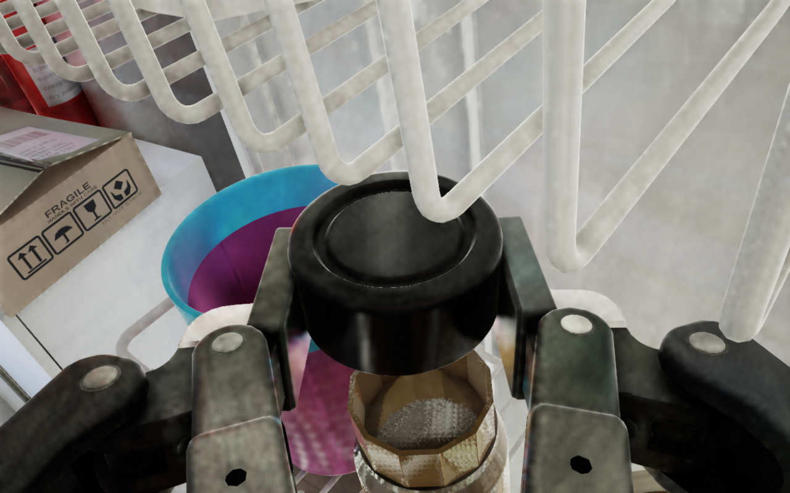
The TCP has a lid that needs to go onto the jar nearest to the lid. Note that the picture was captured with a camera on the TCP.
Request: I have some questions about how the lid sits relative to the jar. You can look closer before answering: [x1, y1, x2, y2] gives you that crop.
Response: [220, 143, 570, 493]
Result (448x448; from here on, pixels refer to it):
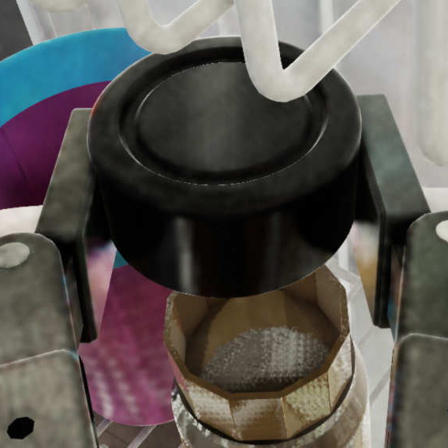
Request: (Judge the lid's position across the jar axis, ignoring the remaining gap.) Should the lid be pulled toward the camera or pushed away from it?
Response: pulled
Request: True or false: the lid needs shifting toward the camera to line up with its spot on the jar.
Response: True
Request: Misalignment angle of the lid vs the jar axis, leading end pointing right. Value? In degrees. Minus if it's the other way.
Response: -3.8
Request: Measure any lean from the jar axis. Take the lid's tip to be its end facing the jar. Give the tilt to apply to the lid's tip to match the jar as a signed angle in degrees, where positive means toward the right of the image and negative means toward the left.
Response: +3.8°
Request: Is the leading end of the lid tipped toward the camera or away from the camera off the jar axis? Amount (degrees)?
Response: Away, 1.0°
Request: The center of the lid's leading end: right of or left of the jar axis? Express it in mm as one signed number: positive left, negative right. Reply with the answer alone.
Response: 0
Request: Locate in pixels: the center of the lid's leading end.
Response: [230, 196]
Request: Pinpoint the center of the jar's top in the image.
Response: [254, 313]
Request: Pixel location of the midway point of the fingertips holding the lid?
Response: [227, 141]
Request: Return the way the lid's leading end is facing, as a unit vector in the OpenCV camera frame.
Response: [0.07, 0.74, 0.67]
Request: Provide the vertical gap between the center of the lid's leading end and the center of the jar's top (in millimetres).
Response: 32 mm
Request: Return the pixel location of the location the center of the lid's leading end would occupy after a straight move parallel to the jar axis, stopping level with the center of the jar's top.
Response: [251, 306]
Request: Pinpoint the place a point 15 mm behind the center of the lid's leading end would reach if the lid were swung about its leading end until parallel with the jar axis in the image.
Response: [218, 132]
